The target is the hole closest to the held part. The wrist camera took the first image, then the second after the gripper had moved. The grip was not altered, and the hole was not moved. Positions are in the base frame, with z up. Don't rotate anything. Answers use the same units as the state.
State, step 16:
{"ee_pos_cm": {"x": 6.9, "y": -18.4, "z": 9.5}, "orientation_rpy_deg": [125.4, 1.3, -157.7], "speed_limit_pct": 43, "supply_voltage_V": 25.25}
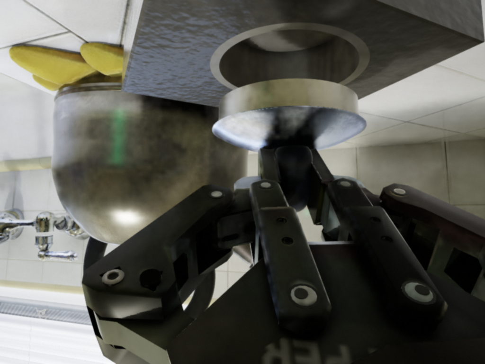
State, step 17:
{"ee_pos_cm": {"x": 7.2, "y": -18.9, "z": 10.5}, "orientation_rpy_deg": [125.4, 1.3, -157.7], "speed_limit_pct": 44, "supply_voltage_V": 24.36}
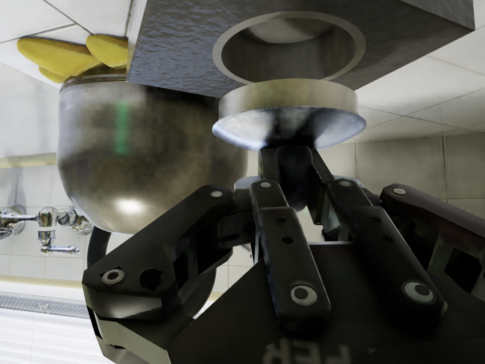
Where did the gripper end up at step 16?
{"x": 6.9, "y": -18.4, "z": 9.5}
